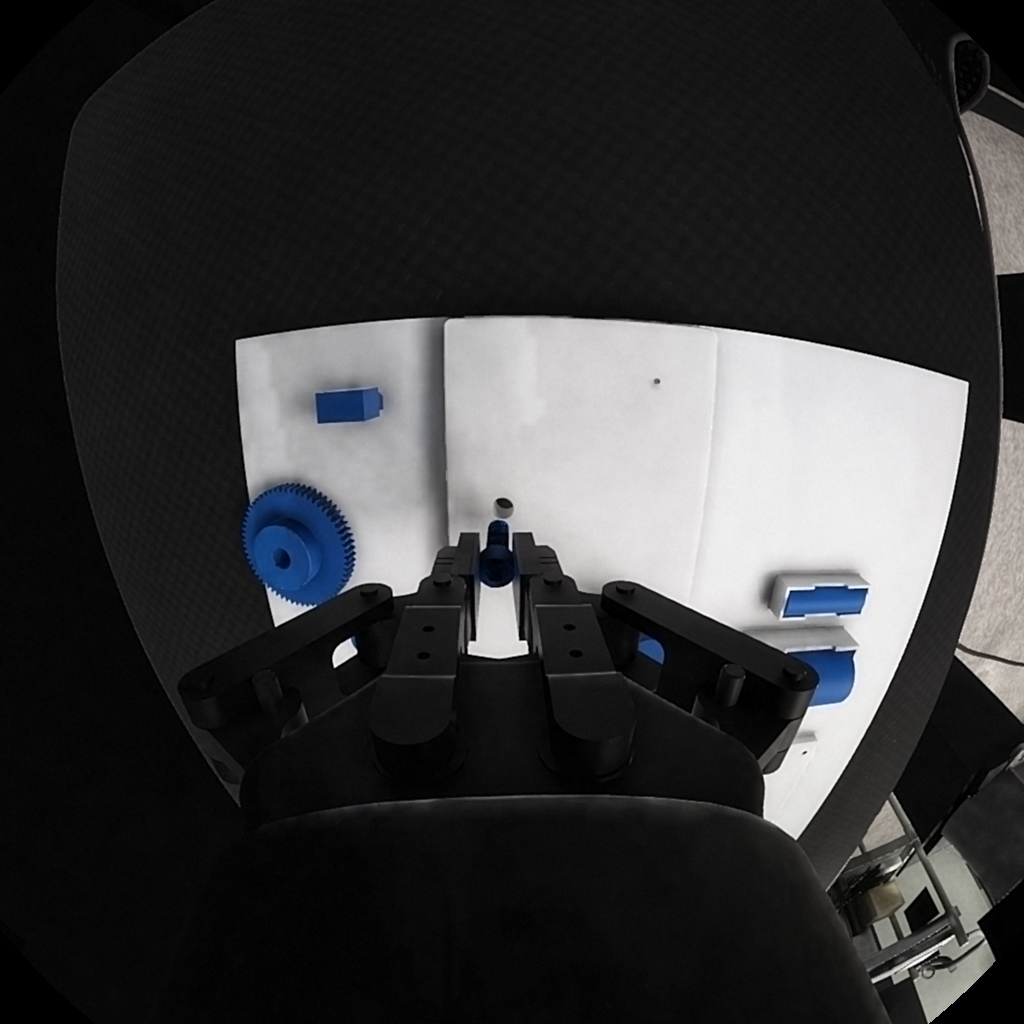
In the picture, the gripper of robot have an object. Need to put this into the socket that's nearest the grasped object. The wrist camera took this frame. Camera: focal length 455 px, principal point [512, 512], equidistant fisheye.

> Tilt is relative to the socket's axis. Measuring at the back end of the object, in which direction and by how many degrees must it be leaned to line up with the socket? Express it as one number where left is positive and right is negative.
+9°
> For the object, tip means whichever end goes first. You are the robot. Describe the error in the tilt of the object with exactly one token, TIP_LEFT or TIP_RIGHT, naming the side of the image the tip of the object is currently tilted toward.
TIP_LEFT
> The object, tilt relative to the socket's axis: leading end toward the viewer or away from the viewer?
toward
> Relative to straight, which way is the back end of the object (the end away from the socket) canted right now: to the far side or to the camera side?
Far side
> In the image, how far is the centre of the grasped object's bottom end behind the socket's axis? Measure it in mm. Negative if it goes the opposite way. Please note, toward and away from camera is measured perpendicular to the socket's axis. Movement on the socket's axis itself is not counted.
4.3
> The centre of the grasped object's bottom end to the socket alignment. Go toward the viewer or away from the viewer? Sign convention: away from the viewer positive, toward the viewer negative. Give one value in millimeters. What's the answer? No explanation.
-4.3
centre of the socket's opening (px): [502, 508]
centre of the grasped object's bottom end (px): [498, 528]
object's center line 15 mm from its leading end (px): [497, 550]
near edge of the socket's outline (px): [506, 498]
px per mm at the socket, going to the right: 2.5
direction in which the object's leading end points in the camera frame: [0.01, -0.50, 0.86]
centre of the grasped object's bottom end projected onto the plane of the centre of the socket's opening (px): [501, 519]
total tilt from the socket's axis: 13°
